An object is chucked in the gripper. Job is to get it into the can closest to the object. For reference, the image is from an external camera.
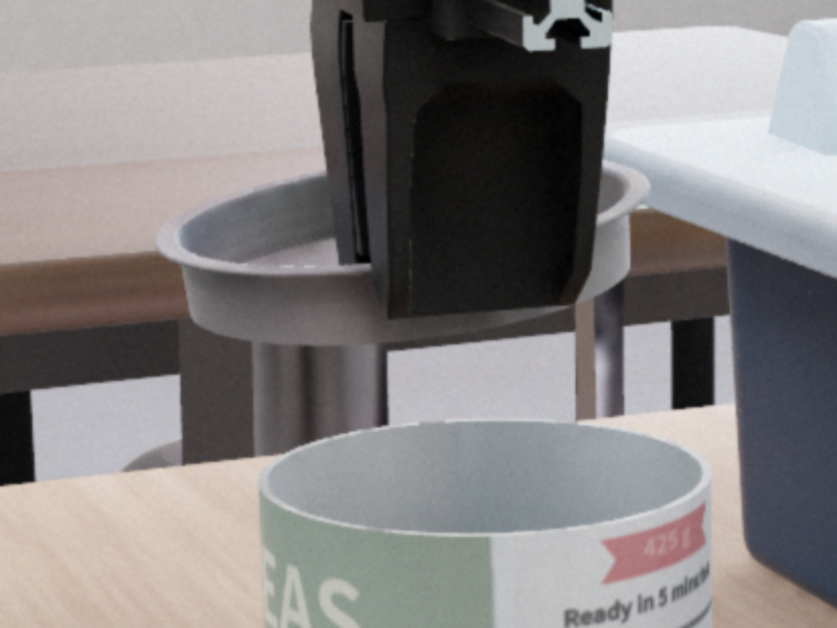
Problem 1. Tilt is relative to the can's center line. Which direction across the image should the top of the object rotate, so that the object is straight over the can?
Right
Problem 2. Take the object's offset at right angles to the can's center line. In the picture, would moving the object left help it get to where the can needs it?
No
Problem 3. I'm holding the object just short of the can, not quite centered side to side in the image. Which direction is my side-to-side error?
Leftward.
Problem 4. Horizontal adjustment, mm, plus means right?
9 mm
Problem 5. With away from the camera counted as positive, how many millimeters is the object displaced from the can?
-9 mm
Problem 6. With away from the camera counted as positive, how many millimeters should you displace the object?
9 mm
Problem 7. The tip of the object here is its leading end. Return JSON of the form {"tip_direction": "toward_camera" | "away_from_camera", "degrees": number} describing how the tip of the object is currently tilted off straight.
{"tip_direction": "away_from_camera", "degrees": 2}
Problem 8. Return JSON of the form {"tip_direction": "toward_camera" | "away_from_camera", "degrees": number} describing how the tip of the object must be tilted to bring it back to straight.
{"tip_direction": "toward_camera", "degrees": 2}
